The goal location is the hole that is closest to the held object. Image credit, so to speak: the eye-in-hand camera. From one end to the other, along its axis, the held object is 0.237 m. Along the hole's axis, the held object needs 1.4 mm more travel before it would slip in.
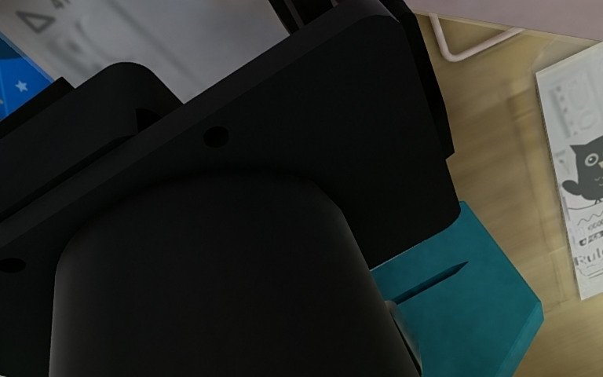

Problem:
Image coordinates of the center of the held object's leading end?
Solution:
(363, 275)
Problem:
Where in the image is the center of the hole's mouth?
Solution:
(400, 298)
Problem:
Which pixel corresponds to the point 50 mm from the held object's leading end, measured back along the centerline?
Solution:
(325, 230)
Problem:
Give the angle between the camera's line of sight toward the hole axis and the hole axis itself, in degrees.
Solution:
25°
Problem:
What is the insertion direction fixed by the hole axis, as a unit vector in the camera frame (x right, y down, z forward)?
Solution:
[0.45, 0.51, 0.73]
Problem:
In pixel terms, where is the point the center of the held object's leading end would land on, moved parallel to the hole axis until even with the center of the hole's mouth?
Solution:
(364, 276)
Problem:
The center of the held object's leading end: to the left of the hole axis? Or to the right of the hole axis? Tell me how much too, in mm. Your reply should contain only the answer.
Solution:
Left, 19.9 mm
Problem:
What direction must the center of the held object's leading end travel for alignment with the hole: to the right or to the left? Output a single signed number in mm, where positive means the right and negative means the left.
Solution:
19.9
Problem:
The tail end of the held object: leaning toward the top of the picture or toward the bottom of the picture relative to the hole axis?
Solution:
Up
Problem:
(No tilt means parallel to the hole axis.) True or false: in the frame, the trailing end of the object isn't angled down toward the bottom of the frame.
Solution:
True
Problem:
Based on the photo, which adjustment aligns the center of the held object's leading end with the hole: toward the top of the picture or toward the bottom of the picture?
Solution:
Down
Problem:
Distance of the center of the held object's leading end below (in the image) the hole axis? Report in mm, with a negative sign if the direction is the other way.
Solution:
-17.4
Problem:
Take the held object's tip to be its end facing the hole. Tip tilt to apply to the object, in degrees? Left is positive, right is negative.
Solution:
+3°
